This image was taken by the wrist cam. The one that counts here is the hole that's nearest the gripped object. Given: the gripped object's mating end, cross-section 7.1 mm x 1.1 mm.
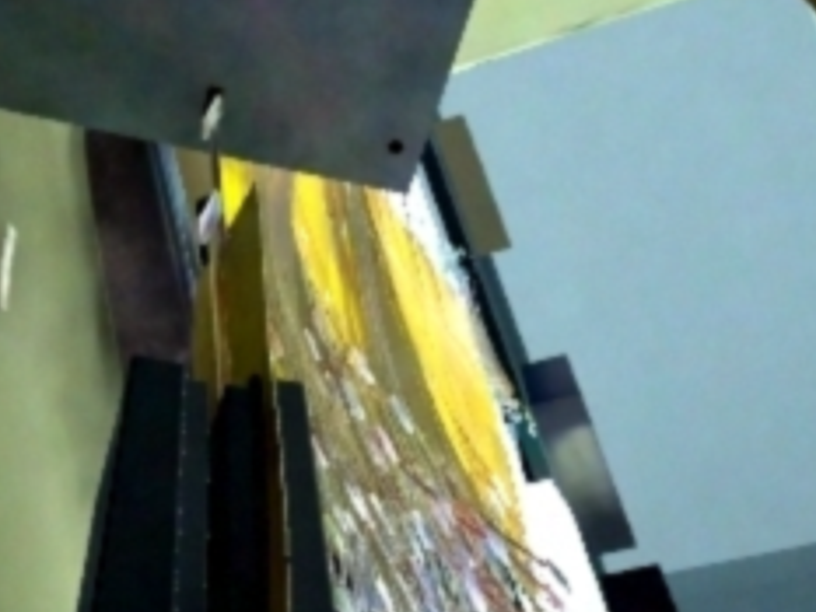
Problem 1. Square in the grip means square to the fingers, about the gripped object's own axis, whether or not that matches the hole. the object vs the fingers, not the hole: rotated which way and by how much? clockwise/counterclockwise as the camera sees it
clockwise, 13°
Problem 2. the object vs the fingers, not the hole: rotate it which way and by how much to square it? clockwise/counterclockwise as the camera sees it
counterclockwise, 13°
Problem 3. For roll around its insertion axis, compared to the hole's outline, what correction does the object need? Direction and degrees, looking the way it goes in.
Counterclockwise 14°
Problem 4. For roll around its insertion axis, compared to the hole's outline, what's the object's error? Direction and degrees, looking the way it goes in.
Clockwise 14°
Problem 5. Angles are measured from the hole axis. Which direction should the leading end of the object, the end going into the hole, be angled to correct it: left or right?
right
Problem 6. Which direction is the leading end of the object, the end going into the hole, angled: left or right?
left
